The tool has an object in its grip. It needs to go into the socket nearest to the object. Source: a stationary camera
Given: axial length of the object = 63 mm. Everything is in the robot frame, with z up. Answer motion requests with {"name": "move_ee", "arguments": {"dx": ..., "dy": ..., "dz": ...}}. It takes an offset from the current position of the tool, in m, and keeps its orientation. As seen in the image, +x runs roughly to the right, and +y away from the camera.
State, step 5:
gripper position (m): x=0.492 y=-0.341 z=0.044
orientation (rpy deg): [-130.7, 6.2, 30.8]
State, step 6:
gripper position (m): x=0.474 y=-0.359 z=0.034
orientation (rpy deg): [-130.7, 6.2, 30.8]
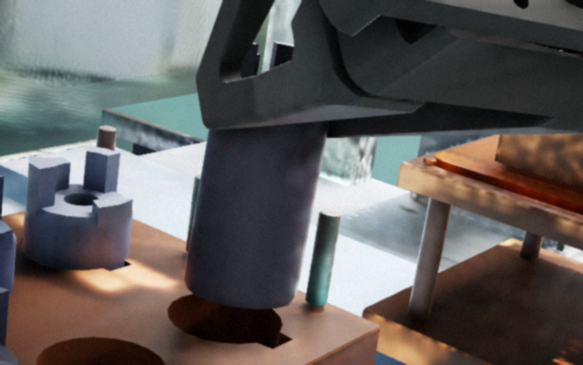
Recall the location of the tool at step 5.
x=0.492 y=-0.341 z=0.044
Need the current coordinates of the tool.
x=0.474 y=-0.359 z=0.034
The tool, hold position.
{"name": "move_ee", "arguments": {"dx": 0.000, "dy": 0.000, "dz": 0.000}}
